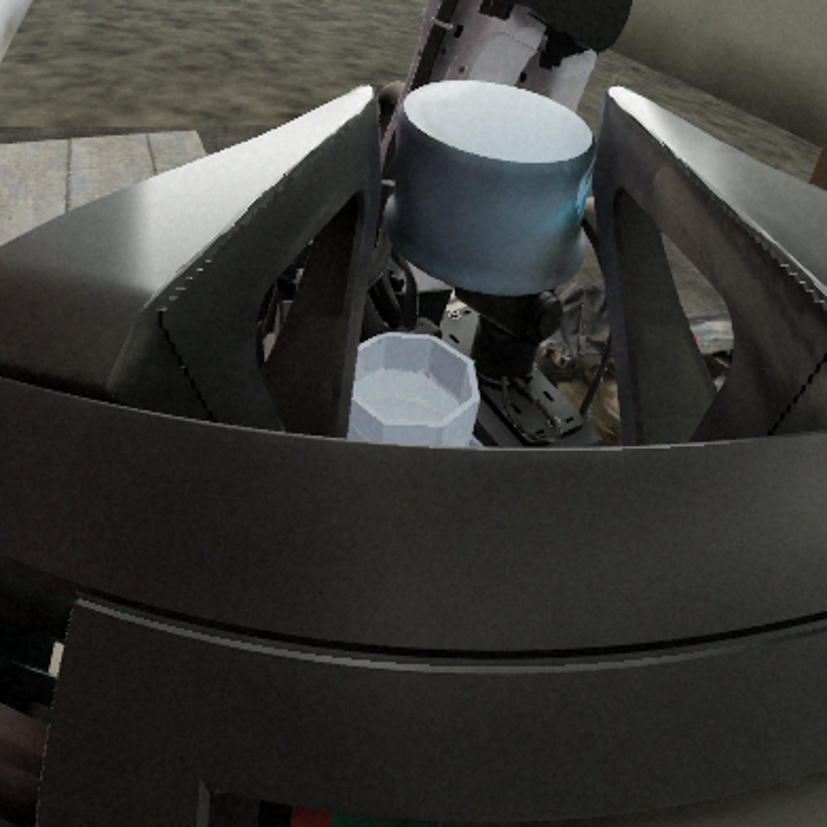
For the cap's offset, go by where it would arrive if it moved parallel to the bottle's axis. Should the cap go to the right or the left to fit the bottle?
It should go to the left.
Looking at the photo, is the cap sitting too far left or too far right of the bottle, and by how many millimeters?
Too far right, 8.3 mm
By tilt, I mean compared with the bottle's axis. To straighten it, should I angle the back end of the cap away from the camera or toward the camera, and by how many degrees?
Away from the camera, 5 degrees
